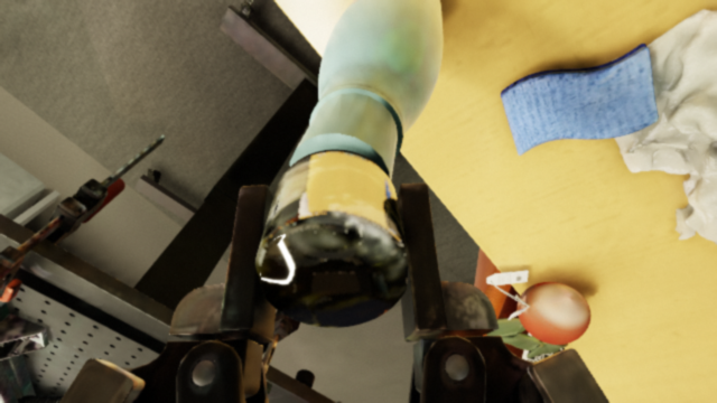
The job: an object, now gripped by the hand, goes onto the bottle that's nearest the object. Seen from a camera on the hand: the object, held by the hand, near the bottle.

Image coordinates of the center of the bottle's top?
(339, 180)

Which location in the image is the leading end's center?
(336, 201)

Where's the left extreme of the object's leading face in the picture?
(278, 187)

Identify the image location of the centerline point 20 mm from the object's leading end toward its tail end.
(335, 243)

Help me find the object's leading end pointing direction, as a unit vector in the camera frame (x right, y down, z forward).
[-0.05, -0.56, 0.83]

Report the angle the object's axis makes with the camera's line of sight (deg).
34°

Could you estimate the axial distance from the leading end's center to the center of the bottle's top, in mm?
3.8 mm

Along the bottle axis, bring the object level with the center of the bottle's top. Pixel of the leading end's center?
(338, 194)

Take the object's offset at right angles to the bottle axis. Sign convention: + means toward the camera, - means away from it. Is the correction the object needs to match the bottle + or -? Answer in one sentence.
The correction is +.

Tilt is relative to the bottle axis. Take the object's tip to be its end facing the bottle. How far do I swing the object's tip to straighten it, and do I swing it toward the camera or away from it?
7°, toward the camera

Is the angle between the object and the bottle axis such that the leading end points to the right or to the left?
left

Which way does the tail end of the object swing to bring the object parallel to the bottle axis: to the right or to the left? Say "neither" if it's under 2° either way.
left
